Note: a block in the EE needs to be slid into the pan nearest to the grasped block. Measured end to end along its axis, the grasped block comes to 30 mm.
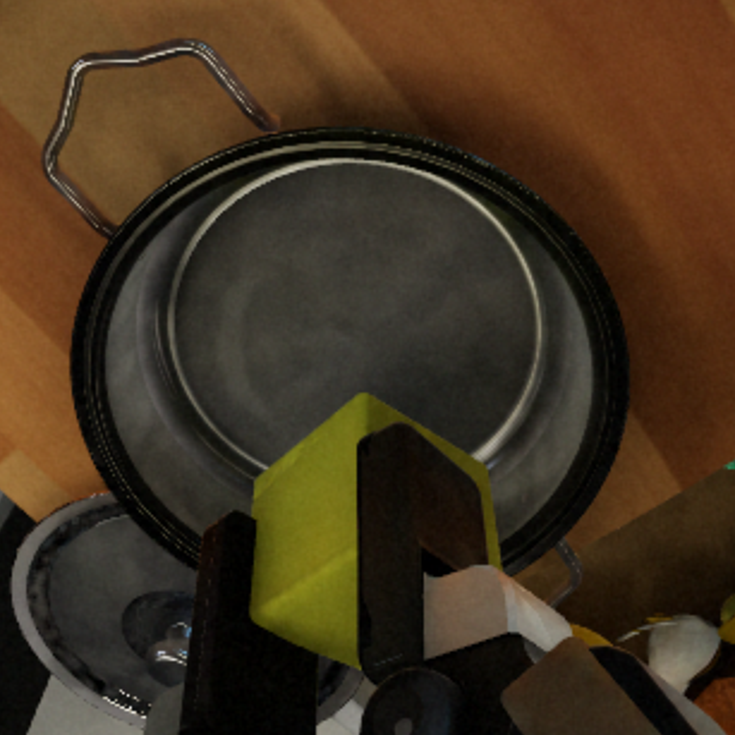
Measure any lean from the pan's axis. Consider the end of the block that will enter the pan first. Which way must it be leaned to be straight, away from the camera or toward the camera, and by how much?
Away from the camera, 15°
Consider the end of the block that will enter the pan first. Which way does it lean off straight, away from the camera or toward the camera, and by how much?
Toward the camera, 15°
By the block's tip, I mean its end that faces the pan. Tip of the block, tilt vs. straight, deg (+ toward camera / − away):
15°
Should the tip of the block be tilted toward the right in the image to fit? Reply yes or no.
yes
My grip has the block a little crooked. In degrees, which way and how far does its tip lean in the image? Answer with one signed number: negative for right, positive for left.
5°
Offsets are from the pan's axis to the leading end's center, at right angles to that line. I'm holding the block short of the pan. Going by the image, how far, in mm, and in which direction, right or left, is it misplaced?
5.3 mm, right
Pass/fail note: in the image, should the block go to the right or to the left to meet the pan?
To the left
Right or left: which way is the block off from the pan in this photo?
It's off to the right.
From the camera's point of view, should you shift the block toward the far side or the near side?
The near side
